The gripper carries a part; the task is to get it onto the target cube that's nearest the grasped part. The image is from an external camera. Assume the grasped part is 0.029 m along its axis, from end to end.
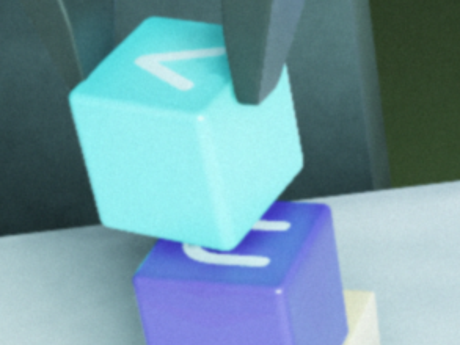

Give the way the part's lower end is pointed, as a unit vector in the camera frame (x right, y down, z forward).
[0.21, 0.79, 0.58]
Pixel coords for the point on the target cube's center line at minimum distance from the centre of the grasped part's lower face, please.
(230, 230)
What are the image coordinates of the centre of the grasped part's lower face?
(203, 196)
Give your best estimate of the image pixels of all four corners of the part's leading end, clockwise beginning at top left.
(177, 143), (308, 165), (232, 256), (97, 228)
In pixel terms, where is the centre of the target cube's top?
(231, 239)
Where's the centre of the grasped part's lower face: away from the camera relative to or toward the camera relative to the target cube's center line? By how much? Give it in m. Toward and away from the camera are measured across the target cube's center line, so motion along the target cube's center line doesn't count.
0.0138 m away
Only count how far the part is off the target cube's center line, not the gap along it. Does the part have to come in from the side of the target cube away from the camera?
Yes
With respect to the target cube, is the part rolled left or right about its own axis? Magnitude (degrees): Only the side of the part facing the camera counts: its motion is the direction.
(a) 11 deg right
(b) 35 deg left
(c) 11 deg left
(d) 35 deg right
c
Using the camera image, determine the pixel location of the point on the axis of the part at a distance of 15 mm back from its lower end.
(188, 130)
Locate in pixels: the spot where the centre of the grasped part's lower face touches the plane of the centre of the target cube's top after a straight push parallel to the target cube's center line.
(205, 205)
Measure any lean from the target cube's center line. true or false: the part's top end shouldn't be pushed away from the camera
false
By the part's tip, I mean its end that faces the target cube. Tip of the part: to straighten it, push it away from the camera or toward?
Toward
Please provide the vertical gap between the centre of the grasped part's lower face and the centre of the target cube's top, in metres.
0.0019
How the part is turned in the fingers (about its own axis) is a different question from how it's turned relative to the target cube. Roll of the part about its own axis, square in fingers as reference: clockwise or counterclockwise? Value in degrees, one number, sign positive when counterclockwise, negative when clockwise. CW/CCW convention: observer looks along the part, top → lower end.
-8
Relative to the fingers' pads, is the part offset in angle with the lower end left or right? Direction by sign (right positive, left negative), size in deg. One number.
+1
